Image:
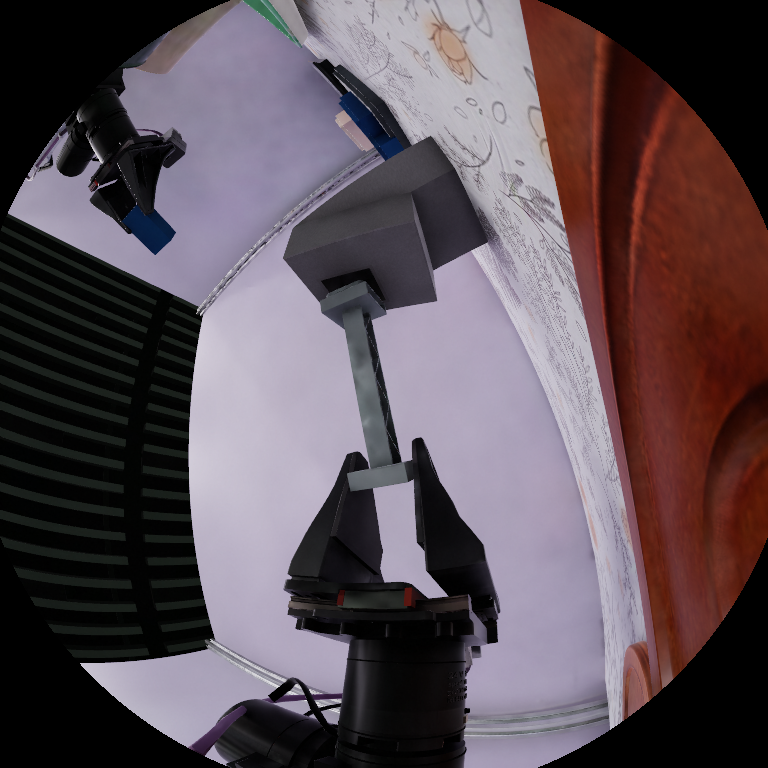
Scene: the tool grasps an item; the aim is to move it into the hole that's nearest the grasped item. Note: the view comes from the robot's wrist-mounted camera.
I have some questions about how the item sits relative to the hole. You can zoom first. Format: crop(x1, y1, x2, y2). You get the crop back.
crop(180, 190, 500, 510)
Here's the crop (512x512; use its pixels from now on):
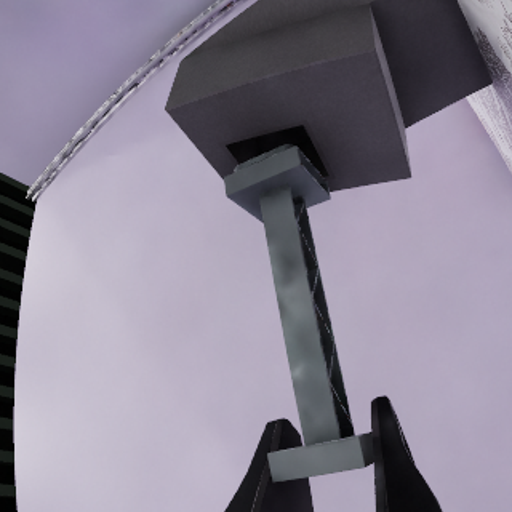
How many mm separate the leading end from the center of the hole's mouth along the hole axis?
5 mm
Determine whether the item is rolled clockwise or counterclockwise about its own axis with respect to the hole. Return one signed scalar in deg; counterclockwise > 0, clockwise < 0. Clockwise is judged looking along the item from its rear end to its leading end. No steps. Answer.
4
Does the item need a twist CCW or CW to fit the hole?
It needs a 4° twist CW.
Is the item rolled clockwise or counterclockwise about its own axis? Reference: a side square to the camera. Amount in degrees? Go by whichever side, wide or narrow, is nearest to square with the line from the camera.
21 deg counterclockwise
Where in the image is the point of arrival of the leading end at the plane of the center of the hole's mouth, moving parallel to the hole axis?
[276, 159]
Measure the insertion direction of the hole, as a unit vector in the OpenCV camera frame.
[0.00, -0.93, 0.37]
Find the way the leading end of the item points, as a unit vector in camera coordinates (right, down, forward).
[-0.20, -0.94, 0.27]
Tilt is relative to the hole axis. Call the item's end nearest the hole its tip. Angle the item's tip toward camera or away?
away
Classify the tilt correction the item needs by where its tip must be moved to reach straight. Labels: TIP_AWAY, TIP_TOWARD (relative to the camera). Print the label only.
TIP_AWAY
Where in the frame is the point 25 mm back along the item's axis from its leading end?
[285, 221]
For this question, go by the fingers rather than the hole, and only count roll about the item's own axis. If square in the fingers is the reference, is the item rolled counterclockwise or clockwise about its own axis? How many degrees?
2 deg counterclockwise
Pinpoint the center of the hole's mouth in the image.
[279, 160]
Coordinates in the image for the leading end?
[275, 169]
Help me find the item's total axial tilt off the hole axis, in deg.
13
